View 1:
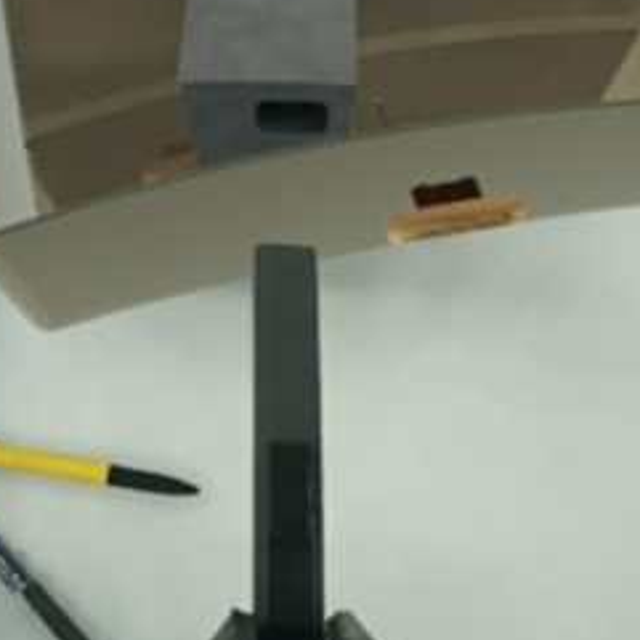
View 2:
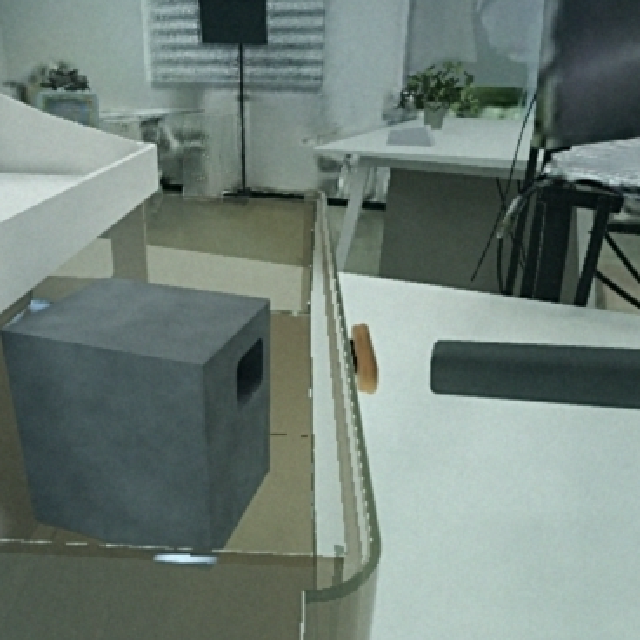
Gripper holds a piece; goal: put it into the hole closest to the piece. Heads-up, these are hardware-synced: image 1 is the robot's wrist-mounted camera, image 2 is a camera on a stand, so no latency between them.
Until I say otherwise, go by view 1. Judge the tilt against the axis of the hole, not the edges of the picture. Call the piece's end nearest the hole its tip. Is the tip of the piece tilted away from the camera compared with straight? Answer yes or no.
yes
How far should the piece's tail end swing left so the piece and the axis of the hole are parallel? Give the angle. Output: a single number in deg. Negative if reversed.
3
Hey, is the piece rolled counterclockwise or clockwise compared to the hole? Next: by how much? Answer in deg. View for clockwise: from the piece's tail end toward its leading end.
Clockwise, 7°
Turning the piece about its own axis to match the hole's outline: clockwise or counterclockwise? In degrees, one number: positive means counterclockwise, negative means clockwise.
7
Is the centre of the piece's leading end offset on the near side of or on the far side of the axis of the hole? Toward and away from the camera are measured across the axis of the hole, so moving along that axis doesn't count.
Near side
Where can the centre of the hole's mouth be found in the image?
(291, 117)
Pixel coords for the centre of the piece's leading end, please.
(283, 251)
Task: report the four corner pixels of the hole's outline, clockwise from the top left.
(253, 100), (328, 102), (327, 134), (256, 132)
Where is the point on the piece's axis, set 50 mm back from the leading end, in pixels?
(286, 480)
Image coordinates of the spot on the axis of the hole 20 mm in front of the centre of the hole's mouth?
(288, 186)
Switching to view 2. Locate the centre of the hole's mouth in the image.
(250, 373)
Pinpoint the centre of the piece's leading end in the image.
(430, 365)
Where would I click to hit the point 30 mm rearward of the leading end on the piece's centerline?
(583, 375)
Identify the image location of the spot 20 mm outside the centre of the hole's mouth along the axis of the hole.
(329, 387)
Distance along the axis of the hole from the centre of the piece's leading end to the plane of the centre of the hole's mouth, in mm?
41.8 mm
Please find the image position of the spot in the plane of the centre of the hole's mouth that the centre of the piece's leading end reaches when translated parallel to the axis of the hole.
(250, 338)
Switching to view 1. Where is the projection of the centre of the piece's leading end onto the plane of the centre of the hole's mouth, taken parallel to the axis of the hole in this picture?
(291, 94)
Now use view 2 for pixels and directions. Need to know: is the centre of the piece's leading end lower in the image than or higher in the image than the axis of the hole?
Higher
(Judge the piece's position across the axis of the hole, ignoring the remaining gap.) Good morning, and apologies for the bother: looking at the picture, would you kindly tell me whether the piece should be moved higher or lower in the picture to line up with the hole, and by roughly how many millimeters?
Lower, by 8.5 mm
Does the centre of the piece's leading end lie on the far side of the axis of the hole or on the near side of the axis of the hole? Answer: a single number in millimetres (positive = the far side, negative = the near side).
-4.3
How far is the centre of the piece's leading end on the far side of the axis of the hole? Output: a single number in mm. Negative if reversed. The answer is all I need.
-4.3
